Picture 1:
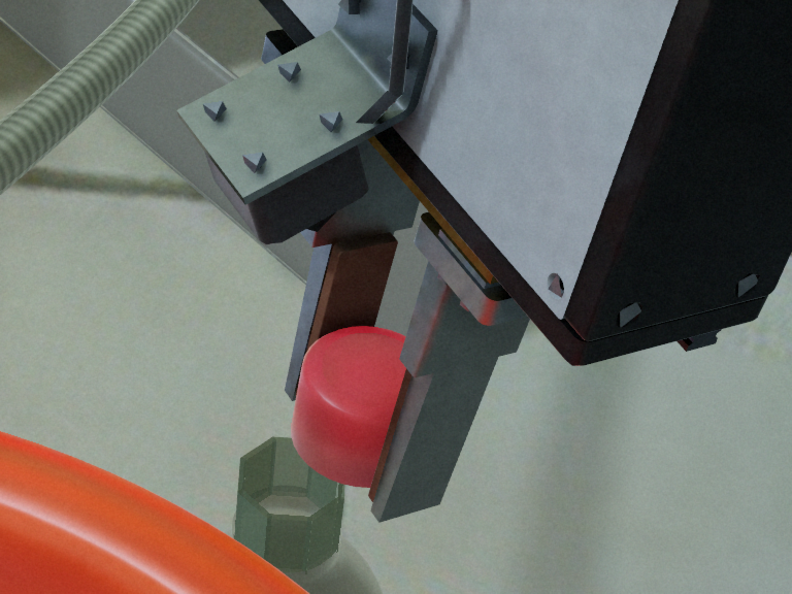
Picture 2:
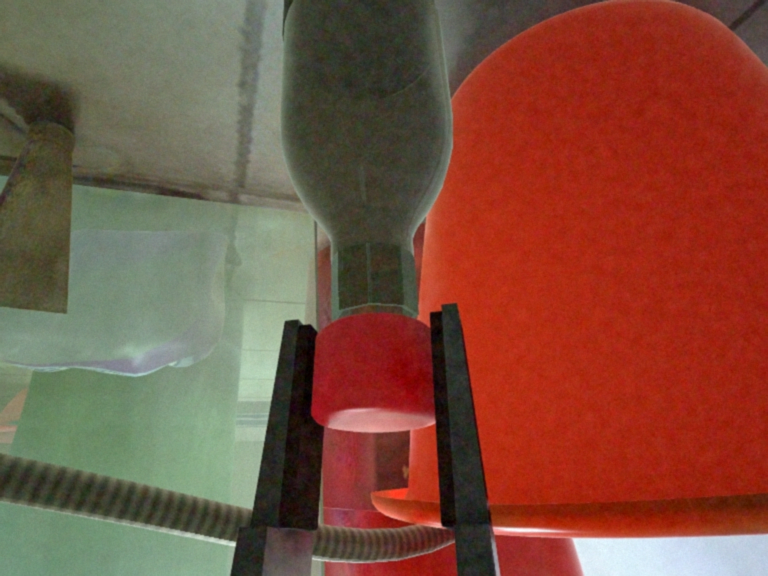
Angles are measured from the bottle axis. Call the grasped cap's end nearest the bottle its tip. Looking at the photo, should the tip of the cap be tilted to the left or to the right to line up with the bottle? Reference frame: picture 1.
To the right.
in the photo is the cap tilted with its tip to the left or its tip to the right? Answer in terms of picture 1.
left
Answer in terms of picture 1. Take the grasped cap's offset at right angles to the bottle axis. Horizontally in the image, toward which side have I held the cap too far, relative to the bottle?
The right.
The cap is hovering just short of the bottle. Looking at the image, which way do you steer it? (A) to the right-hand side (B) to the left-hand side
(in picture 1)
B
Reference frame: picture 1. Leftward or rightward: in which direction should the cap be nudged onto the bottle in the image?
Leftward
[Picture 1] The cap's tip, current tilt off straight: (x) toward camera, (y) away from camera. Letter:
x
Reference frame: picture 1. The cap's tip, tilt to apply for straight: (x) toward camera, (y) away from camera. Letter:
y
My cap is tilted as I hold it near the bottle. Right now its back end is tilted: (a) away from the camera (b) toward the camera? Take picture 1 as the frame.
a
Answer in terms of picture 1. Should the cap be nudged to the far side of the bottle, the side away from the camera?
No
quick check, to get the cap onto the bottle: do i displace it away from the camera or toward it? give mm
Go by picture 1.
toward the camera, 5 mm
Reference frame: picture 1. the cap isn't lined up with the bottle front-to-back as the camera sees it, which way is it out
back, away from the camera
